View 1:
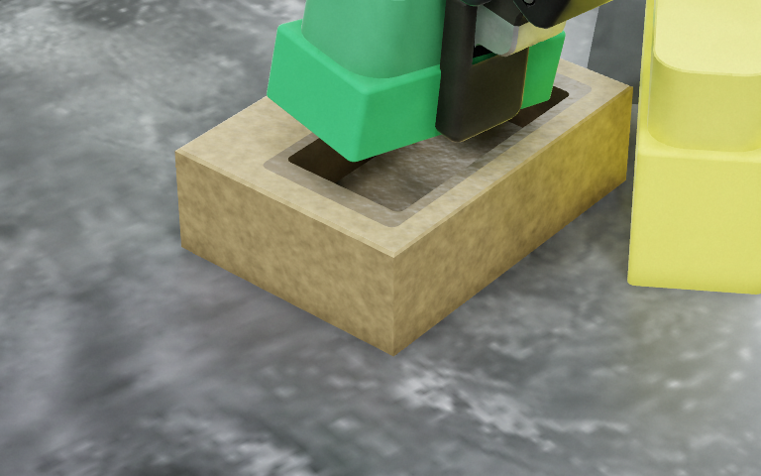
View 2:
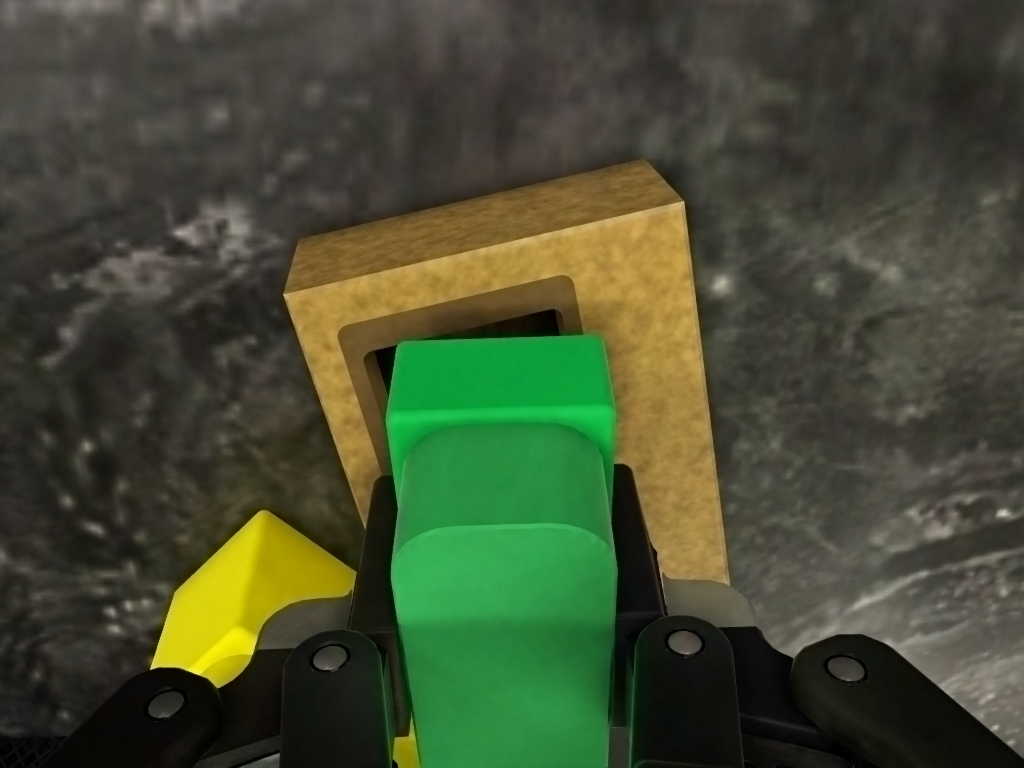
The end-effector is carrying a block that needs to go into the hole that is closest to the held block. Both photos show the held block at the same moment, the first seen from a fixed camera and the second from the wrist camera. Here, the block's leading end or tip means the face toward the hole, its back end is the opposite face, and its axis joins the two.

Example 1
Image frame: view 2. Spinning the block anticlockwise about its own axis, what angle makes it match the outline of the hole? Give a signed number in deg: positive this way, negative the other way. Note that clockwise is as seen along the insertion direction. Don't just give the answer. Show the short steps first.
Across its leading end, its midline runs from (414, 495) to (599, 489)
Matched to the hole, that would run from (416, 506) to (598, 478)
So it's rolled about 9° clockwise
Answer: 9

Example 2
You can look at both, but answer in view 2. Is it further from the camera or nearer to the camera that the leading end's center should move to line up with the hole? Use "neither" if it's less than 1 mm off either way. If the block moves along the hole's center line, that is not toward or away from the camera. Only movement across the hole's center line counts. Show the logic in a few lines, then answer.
View 2: leading end at (506, 492), hole at (501, 489)
View 1: leading end at (411, 97), hole at (431, 125)
Let g be the gap along the axis, d the offset away from view 2's camera, and s the offset to the right in view 2
s ≈ 0.9 mm
In view 2 it looks 0.6 mm out along the axis: 0.56 g + 0.83 d = 0.6
In view 1 it looks 6.6 mm out along the axis: 0.84 g + 0.4 d + 0.36 s = 6.6
Solving: g = 10.5 mm, d = -6.4 mm
Answer: further

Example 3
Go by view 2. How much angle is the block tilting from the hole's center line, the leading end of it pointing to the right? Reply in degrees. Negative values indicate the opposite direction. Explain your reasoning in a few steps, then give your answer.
Leading end at (506, 492)
30 mm back along its center line: (508, 633)
If it were straight, that would be at (528, 610)
The difference has a component of 23.8 px to the left
At about 6.95 px/mm, that's 23.8 / 6.95 = 3.4 mm
Its back end leans asin(3.4 / 30) = 7° that way, so its leading end points to the right
Answer: 7

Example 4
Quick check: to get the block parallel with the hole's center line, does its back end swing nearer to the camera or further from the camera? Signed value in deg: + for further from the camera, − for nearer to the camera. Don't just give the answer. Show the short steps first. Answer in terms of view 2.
If it were straight, the block would be seen about 35° from end-on
It's seen about 43° from end-on
Its back end leans 43 - 35 = 8° further from the camera, so its leading end points nearer to the camera
Answer: -8
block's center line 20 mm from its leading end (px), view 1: (426, 22)
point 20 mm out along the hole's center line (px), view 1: (432, 53)
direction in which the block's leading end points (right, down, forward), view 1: [-0.17, 0.81, 0.56]
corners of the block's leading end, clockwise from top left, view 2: (395, 340), (604, 333), (595, 613), (429, 618)
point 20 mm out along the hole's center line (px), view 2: (513, 557)
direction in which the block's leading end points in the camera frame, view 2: [-0.01, -0.59, 0.81]
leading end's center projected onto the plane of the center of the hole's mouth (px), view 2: (500, 459)
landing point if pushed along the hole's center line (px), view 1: (410, 135)
